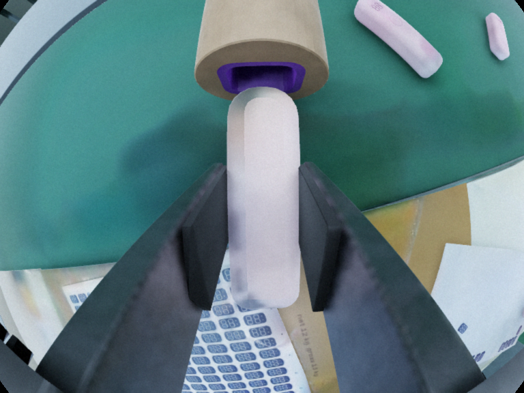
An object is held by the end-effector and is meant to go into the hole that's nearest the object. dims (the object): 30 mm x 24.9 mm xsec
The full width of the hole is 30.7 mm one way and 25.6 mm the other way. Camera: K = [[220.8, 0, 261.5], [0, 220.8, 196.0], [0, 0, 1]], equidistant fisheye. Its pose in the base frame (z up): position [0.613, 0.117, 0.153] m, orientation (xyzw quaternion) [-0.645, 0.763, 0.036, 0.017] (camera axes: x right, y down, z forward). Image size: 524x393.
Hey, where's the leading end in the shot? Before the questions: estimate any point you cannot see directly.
(262, 93)

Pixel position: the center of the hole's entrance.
(261, 79)

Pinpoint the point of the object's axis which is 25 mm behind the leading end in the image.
(262, 145)

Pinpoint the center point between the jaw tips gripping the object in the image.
(263, 195)

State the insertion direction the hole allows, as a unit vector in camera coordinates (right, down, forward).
[0.00, -1.00, -0.03]

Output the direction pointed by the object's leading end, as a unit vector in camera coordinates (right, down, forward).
[-0.01, -1.00, -0.03]

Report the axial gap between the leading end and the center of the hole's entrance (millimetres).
6

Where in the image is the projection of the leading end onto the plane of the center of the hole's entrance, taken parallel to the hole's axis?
(262, 82)

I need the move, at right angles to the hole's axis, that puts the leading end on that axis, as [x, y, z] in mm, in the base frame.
[0.0, -0.1, 2.8]

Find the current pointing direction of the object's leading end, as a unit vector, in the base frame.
[0.99, -0.15, -0.01]

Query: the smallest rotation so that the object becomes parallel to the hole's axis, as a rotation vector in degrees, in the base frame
[0, 0, -1]

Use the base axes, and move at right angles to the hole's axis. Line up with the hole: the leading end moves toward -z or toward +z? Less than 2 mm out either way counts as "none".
+z

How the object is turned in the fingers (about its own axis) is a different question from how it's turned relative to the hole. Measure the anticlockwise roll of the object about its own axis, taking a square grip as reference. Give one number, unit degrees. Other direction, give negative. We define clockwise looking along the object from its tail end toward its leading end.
-3.6

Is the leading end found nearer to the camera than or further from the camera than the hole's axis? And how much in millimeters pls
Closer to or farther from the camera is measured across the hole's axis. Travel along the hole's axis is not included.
3 mm further

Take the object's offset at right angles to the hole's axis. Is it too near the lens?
No

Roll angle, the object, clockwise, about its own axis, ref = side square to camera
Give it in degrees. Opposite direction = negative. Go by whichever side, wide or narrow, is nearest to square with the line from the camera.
2.6

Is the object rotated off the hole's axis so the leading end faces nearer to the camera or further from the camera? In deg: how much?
0.4° further

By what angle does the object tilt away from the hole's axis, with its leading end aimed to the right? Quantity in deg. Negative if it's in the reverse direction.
-0.7

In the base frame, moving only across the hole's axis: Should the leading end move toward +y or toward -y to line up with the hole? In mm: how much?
0 mm

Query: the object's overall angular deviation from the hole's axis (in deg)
0.8
